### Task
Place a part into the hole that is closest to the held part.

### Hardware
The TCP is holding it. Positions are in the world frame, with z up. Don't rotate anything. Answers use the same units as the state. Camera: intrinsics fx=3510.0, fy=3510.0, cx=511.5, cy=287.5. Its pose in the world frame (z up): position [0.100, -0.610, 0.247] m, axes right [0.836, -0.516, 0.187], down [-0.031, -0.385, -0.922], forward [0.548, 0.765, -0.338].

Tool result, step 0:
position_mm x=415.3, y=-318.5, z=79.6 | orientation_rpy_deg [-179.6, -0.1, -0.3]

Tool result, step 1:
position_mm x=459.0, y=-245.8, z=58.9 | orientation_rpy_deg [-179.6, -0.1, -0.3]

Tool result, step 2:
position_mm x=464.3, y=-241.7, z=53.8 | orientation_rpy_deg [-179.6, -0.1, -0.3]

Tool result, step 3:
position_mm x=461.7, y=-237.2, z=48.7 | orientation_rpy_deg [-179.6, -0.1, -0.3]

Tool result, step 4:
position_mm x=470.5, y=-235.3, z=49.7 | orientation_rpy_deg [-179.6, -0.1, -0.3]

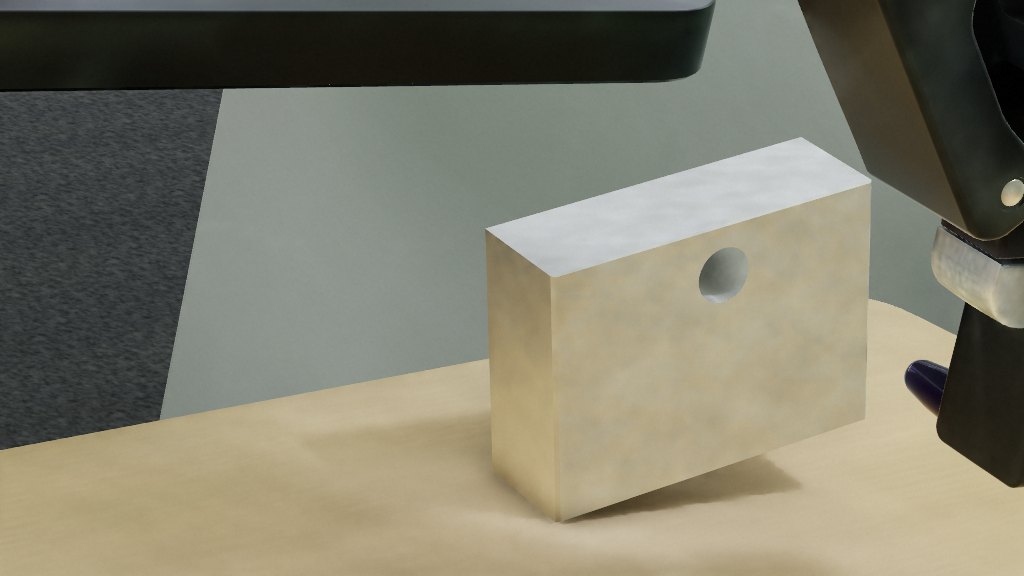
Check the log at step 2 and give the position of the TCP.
x=464.3, y=-241.7, z=53.8
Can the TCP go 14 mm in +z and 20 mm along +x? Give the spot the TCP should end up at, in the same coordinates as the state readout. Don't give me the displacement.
x=490.5, y=-235.3, z=63.7
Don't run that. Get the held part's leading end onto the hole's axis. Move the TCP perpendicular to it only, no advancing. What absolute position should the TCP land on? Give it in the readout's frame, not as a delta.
x=470.3, y=-235.3, z=44.8
